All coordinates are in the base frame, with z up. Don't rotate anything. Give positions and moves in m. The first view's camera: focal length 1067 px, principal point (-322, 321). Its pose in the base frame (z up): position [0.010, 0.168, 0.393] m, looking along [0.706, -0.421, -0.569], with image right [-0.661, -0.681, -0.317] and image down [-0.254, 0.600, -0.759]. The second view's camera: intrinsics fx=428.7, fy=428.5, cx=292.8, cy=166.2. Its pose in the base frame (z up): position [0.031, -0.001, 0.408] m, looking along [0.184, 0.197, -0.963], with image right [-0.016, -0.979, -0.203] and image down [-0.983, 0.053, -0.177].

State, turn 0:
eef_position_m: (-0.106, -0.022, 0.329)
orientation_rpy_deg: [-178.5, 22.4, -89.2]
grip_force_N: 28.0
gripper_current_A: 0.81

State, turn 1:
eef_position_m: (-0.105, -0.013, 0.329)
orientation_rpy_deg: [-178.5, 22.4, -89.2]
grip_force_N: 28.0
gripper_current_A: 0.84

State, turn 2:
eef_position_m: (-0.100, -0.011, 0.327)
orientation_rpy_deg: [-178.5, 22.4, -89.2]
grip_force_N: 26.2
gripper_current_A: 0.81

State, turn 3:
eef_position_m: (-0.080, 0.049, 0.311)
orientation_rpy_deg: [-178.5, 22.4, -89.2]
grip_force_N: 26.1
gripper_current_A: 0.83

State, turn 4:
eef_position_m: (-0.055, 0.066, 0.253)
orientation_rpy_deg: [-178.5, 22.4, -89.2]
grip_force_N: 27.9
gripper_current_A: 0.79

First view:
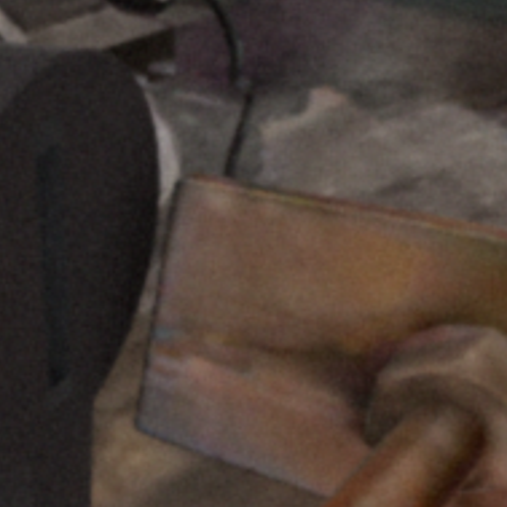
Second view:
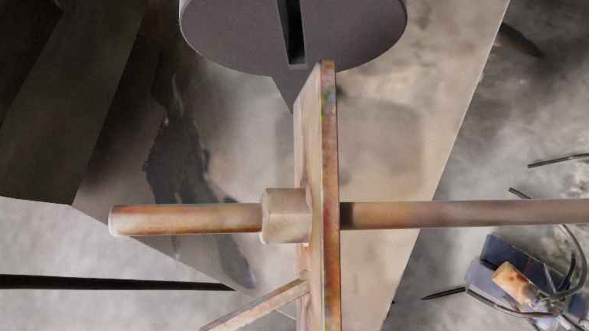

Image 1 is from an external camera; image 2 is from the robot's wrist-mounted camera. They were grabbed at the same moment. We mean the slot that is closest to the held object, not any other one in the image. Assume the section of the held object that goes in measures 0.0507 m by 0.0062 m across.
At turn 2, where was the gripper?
(-0.100, -0.011, 0.327)

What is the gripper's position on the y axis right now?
0.066 m
